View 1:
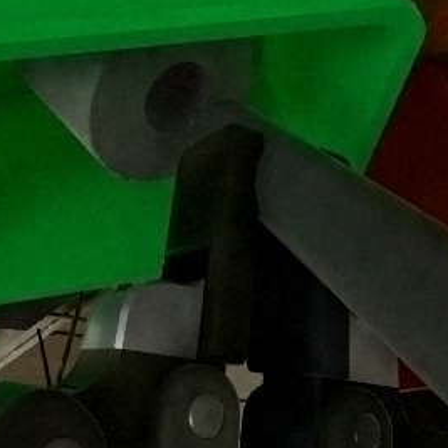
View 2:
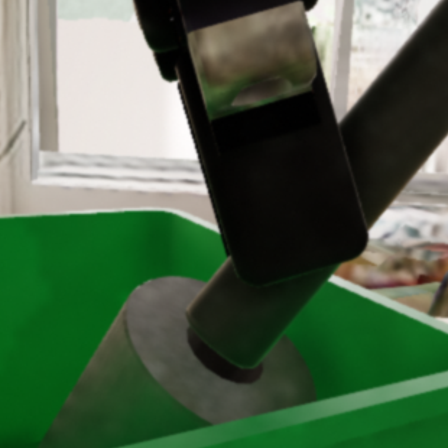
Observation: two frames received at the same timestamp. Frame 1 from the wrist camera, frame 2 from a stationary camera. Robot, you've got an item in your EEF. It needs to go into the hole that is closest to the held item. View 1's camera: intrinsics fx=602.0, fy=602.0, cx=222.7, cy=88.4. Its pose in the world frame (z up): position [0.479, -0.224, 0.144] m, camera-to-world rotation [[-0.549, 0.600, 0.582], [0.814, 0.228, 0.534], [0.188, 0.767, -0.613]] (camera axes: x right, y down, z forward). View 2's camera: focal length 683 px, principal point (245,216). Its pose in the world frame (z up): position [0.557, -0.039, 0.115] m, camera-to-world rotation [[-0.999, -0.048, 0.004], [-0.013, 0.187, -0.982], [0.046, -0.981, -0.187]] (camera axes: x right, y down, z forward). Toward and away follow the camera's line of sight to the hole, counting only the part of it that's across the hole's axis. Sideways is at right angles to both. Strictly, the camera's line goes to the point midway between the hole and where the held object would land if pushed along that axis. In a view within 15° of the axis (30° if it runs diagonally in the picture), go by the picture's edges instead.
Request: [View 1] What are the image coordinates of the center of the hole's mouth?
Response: (178,97)
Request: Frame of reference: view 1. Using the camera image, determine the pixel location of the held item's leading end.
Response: (221,132)
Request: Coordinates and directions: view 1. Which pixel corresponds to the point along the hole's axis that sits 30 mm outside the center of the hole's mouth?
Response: (270,170)
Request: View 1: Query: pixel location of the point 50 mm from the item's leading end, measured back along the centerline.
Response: (348,230)
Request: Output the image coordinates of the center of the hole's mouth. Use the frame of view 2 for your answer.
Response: (225,350)
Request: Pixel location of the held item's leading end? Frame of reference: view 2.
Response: (216,342)
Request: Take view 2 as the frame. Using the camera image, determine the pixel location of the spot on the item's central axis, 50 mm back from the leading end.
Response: (399,120)
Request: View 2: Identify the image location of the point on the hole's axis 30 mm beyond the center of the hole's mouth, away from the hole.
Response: (310,230)
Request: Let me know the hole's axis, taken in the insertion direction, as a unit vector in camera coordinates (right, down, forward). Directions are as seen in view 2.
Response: [-0.51, 0.77, 0.39]
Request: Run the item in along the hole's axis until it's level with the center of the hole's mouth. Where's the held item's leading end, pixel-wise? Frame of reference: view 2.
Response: (198,368)
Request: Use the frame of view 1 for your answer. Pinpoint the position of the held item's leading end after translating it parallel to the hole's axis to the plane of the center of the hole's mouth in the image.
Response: (203,118)
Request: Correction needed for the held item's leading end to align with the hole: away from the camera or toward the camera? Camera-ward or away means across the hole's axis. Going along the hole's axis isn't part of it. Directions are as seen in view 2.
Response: Away
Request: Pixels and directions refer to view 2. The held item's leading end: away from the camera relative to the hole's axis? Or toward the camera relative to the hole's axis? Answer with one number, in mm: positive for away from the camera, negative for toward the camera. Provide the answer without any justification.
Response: -10.1
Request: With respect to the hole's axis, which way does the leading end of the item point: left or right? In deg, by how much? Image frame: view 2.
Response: Left, 4.3°
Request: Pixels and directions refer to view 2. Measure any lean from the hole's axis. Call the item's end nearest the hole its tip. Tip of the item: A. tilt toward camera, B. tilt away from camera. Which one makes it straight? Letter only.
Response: B
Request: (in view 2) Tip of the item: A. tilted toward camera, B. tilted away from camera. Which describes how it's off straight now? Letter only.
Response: A
